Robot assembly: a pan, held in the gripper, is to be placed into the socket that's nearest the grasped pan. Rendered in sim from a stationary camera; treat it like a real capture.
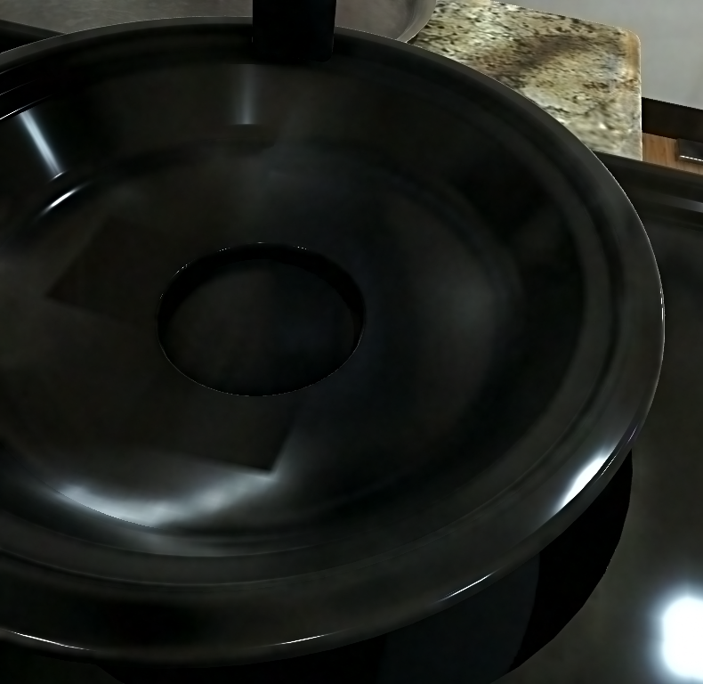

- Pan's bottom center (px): (264, 325)
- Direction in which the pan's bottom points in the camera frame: [-0.15, 0.66, 0.73]

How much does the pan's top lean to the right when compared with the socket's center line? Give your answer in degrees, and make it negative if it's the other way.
1

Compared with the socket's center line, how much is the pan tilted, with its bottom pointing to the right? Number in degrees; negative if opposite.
-1

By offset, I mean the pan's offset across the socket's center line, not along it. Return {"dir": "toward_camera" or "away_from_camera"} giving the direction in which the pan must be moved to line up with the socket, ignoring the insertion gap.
{"dir": "toward_camera"}

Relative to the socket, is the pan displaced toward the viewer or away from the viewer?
Away from the viewer

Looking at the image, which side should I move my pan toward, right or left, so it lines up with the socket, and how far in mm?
Right, 17.5 mm

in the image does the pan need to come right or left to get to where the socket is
right

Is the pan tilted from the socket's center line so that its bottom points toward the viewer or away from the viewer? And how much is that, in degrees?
1° away

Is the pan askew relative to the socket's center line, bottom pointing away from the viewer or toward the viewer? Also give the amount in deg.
1° away
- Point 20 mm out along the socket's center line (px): (335, 354)
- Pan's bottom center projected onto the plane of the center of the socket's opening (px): (269, 391)
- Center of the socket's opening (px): (334, 403)
